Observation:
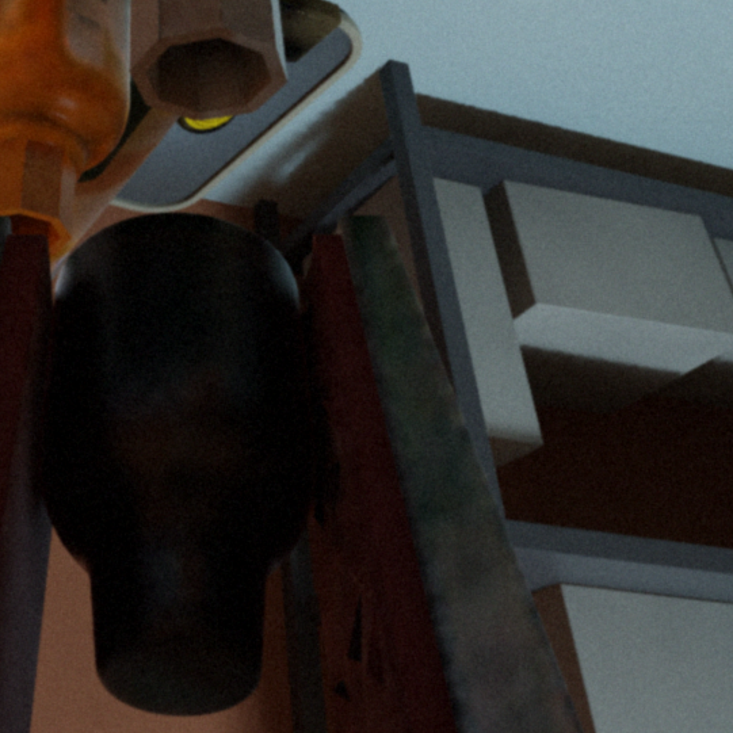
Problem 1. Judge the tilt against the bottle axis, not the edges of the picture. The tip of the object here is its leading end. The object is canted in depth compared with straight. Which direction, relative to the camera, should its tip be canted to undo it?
Toward the camera
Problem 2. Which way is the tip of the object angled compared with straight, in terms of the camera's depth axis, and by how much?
Away from the camera, 15.4°
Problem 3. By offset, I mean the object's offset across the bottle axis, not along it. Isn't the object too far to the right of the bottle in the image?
No
